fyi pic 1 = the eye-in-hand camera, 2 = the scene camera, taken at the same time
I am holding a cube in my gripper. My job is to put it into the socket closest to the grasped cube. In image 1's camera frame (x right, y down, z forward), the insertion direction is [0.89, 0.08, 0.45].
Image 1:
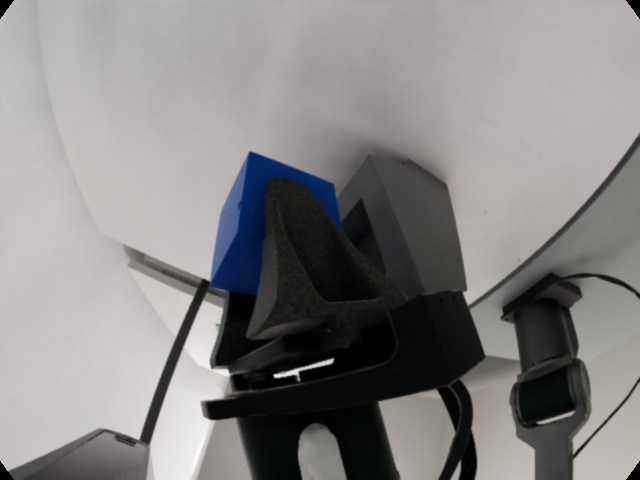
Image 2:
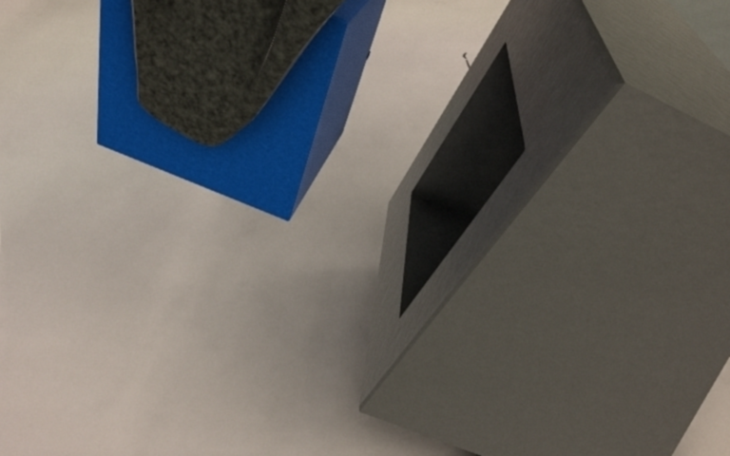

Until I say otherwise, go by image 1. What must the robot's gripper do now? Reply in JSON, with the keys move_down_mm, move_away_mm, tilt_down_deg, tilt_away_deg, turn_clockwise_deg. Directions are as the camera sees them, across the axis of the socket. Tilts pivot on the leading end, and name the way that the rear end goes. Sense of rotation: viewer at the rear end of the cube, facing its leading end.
{"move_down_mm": 4.1, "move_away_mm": 11.0, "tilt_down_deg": 10, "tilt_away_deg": 3, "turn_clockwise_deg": 1}

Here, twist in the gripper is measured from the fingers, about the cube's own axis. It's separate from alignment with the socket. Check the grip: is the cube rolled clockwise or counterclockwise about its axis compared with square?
counterclockwise
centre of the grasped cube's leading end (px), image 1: (315, 244)
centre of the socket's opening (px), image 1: (351, 254)
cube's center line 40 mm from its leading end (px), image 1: (245, 224)
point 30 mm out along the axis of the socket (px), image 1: (307, 251)
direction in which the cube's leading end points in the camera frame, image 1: [0.84, 0.25, 0.48]
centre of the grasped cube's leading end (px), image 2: (346, 92)
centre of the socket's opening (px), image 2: (453, 176)
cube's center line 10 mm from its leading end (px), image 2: (308, 76)
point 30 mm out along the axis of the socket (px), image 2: (338, 124)
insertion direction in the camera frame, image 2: [0.91, 0.38, 0.17]
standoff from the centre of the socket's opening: 31 mm
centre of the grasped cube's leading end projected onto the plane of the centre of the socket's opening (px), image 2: (458, 143)
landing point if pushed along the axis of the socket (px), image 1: (361, 248)

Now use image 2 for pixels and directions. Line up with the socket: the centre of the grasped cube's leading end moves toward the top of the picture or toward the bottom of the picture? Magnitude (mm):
down, 8 mm

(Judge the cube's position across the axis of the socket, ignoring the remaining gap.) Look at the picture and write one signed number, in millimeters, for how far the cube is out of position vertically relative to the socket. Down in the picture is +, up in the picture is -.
-8 mm
